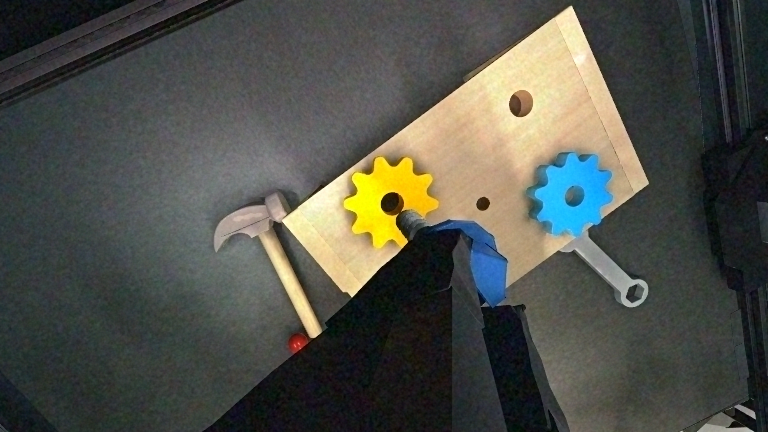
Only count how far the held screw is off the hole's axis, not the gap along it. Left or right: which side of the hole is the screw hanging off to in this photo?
right

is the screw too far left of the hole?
no

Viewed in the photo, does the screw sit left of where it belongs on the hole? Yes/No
No

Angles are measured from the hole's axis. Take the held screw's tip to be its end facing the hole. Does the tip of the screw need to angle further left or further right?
Further right

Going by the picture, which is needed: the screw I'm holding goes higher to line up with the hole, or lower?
higher

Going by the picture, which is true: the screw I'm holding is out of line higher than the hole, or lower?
lower

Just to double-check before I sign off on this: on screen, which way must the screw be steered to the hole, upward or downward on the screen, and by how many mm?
Upward, 2.8 mm

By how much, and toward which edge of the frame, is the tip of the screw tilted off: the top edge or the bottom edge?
9° toward the top edge
